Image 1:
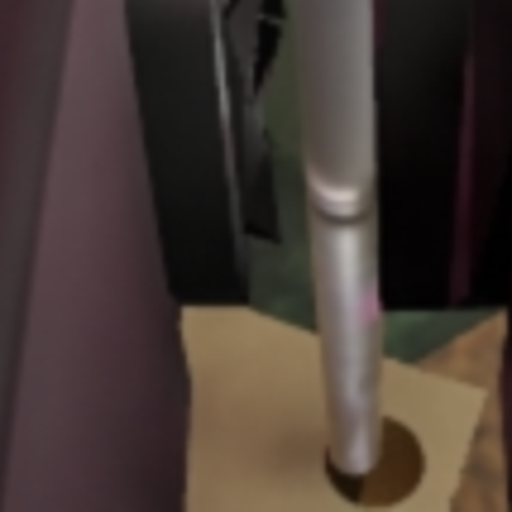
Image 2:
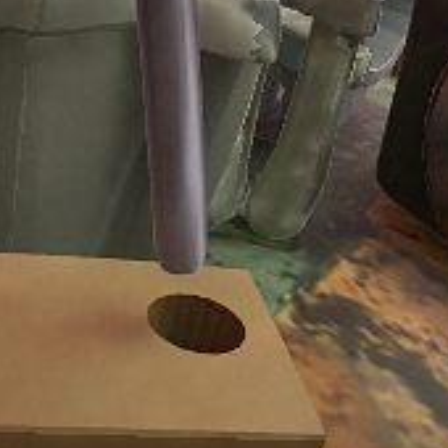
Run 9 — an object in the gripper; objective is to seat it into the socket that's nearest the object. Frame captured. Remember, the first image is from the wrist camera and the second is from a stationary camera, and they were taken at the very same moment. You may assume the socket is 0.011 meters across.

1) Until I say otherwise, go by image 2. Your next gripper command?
Tilt the object's rear end 13.5° right, pivoting on its leading end. Shift the object 3 mm right and 2 mm away from the camera. Then guide it straight in.
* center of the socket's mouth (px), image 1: x=374, y=461
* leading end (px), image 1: x=354, y=455
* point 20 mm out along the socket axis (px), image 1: x=417, y=444
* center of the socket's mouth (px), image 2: x=196, y=322
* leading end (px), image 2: x=181, y=263
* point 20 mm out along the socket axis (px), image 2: x=240, y=153
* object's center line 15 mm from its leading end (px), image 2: x=174, y=121
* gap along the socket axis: 8 mm
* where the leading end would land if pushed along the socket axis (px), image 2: x=166, y=327
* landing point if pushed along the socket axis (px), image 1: x=340, y=461

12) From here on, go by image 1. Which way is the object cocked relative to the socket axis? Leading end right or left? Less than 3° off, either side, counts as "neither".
right

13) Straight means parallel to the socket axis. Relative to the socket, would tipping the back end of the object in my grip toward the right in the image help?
Yes
